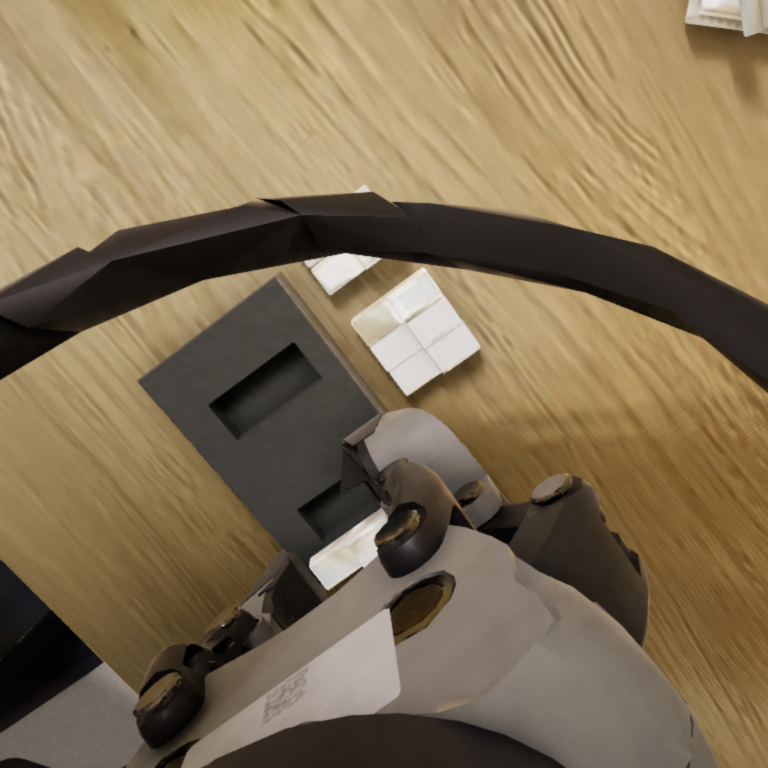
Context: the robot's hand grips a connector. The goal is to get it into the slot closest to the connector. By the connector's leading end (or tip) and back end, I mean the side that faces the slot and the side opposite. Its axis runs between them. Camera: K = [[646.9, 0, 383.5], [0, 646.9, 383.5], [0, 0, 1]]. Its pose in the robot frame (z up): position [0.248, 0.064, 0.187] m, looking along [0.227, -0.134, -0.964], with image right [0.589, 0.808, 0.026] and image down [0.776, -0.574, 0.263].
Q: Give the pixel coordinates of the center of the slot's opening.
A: [351, 498]

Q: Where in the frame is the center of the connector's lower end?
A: [355, 544]

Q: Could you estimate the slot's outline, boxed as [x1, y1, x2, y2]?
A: [296, 452, 407, 543]

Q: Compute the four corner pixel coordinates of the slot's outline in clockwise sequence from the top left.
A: [296, 510], [380, 452], [407, 486], [324, 543]

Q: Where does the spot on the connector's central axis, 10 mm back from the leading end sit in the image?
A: [356, 558]

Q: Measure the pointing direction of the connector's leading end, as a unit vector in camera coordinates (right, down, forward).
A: [-0.07, -0.14, 0.99]

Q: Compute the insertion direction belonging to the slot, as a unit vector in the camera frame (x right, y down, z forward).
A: [-0.03, -0.26, 0.96]

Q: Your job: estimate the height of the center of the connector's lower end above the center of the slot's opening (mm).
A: 5.6 mm

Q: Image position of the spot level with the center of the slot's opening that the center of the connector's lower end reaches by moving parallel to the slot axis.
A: [355, 534]

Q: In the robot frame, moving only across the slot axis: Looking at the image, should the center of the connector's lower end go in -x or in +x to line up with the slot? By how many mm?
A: -x, 9.9 mm

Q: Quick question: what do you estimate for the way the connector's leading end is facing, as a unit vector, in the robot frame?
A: [0.08, -0.11, -0.99]

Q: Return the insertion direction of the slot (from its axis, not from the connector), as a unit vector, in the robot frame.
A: [0.00, 0.00, -1.00]

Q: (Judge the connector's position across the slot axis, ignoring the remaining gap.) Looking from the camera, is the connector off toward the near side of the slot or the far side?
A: Far side

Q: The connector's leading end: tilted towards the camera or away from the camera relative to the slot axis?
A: Away

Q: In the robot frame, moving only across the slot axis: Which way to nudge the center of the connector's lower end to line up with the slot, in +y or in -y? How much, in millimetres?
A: +y, 6.0 mm
